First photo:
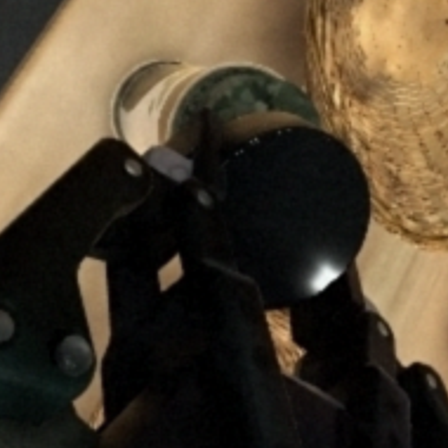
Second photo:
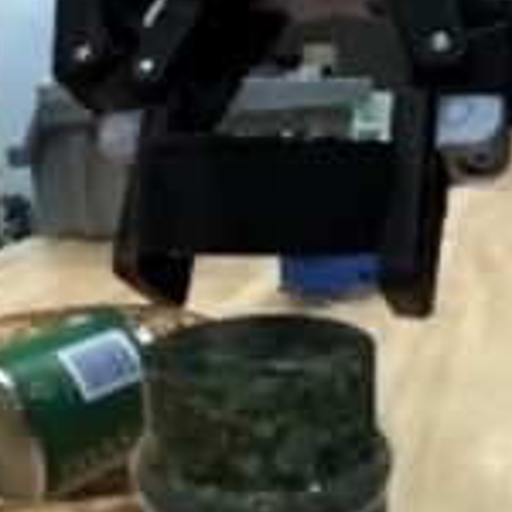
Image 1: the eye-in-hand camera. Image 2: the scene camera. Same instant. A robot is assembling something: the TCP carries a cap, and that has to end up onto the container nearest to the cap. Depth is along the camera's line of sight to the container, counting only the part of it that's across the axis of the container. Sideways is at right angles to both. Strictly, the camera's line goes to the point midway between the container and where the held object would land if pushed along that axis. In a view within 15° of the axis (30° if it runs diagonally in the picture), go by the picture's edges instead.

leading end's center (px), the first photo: (264, 196)
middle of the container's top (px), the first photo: (265, 143)
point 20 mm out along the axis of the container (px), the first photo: (293, 152)
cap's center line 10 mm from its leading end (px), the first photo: (275, 208)
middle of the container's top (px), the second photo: (257, 347)
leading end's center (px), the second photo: (269, 247)
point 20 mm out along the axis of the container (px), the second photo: (250, 234)
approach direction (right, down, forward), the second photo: [0.04, 0.93, 0.36]
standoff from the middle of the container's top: 14.6 mm
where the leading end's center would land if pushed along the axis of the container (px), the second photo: (273, 323)
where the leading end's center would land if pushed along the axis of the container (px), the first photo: (244, 187)
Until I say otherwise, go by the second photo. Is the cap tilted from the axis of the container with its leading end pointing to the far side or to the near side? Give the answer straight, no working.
near side
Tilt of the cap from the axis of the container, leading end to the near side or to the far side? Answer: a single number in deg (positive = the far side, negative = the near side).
-8
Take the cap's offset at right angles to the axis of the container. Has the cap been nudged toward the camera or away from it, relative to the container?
Away from it
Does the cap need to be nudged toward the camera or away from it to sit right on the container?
Toward it
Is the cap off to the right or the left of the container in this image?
The right
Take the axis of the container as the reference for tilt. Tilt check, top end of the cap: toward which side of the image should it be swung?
Left
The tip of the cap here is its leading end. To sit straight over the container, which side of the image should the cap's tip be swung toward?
Right
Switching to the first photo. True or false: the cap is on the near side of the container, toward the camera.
True
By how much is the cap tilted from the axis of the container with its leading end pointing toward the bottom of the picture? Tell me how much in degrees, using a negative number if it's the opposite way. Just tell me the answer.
-9
